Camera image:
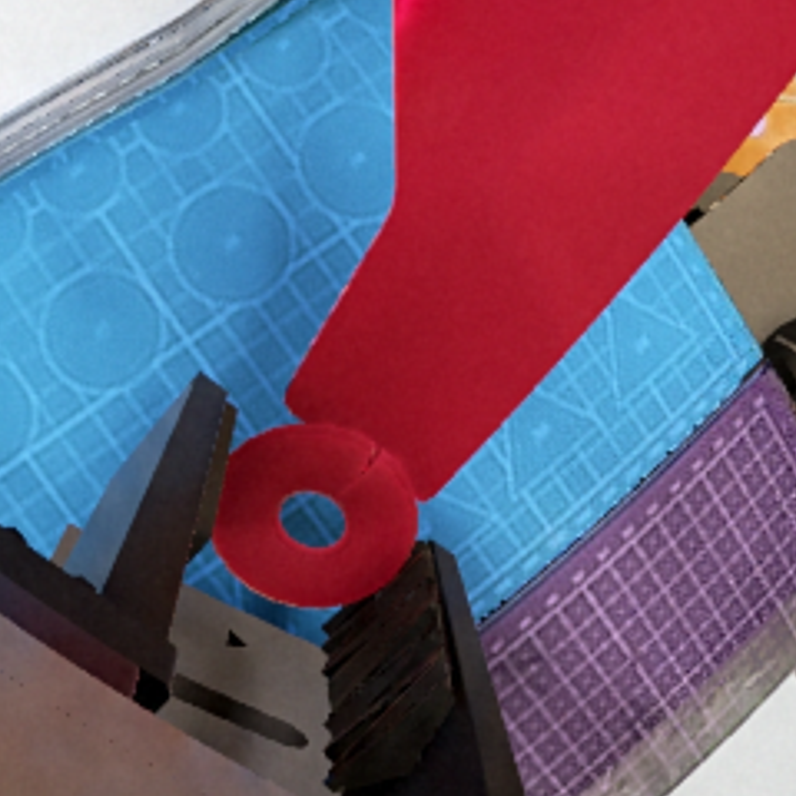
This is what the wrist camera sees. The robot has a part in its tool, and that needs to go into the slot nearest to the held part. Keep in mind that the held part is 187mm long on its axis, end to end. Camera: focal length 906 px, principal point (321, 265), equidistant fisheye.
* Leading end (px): (264, 596)
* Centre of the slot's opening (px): (223, 706)
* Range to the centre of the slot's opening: 19.6 cm
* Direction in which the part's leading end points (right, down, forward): [-0.50, 0.85, 0.14]
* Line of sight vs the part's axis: 62 degrees
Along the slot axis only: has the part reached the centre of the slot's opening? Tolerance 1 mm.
No
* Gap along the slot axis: 0.032 m
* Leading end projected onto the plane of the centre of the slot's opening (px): (190, 697)
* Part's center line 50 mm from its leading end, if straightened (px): (407, 388)
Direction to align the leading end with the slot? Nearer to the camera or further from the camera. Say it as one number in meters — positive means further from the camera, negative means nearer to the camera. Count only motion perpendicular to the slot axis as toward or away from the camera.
+0.004
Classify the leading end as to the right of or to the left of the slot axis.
Left
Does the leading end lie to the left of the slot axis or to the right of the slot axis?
Left
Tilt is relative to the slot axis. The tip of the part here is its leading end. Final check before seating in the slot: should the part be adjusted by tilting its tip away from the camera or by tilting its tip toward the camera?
It should be adjusted by tilting its tip 6° away from the camera.
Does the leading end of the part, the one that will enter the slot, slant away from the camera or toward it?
toward
